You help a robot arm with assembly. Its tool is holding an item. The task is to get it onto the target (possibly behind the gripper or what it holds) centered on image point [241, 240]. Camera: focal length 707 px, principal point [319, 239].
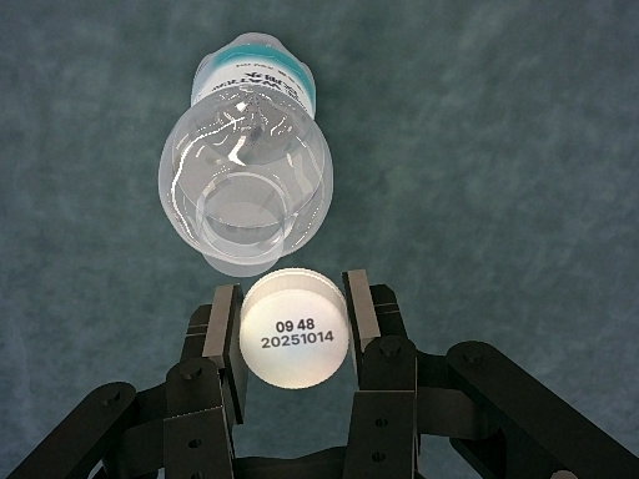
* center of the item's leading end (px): [294, 318]
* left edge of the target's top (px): [198, 239]
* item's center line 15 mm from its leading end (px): [294, 342]
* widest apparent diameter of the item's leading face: 108 px
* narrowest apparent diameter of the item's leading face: 99 px
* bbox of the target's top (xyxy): [198, 202, 284, 277]
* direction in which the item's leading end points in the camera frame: [-0.03, -0.31, 0.95]
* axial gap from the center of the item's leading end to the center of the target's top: 17.7 mm
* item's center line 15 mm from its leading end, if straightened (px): [296, 350]
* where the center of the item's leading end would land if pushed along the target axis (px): [293, 285]

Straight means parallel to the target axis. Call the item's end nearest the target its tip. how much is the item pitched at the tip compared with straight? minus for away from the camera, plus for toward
-9°

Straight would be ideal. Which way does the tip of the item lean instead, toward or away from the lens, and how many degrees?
Away from the lens, 9°

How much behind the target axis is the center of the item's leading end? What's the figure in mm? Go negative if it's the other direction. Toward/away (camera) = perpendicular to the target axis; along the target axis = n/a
15.2
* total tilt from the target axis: 10 degrees
